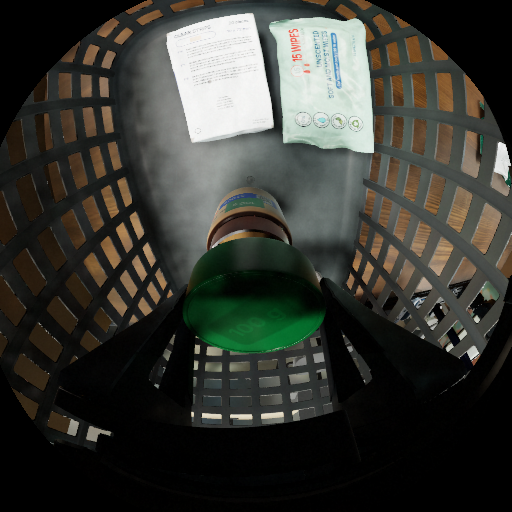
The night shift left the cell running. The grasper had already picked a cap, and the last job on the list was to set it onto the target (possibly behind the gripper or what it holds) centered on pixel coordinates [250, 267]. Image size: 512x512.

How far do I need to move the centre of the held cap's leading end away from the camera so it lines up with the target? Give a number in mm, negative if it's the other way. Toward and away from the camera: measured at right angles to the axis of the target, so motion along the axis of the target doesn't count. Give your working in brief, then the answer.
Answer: Leading end at (253, 291), target at (250, 267)
Gap along the axis ≈ 29.7 mm
Pushed straight on, it lands at (252, 257)
Its miss has a component of 10.0 px towards the camera
Scale that way ≈ 1.18 px/mm
Offset = 10.0 / 1.18 = 8.5 mm
=> +8.5
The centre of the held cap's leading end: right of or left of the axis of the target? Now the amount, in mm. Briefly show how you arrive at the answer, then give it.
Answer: Leading end at (253, 291), target at (250, 267)
Gap along the axis ≈ 29.7 mm
Pushed straight on, it lands at (252, 257)
Its miss has a component of 1.9 px right
Scale that way ≈ 1.52 px/mm
Offset = 1.9 / 1.52 = 1.2 mm
=> right, 1.2 mm
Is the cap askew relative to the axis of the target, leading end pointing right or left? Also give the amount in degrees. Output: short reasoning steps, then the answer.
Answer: Leading end at (253, 291)
20 mm back along its center line: (254, 323)
If it were straight, that would be at (255, 323)
The difference has a component of 0.8 px left
At about 2.19 px/mm, that's 0.8 / 2.19 = 0.4 mm
Its tail end leans asin(0.4 / 20) = 1° that way, so its leading end points right
=> right, 1°
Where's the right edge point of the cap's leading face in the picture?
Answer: (315, 288)
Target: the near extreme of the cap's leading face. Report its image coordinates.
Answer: (251, 236)
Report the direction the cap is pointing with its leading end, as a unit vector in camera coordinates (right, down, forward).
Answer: [-0.03, -0.60, 0.80]
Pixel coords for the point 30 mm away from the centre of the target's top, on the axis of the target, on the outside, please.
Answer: (251, 302)
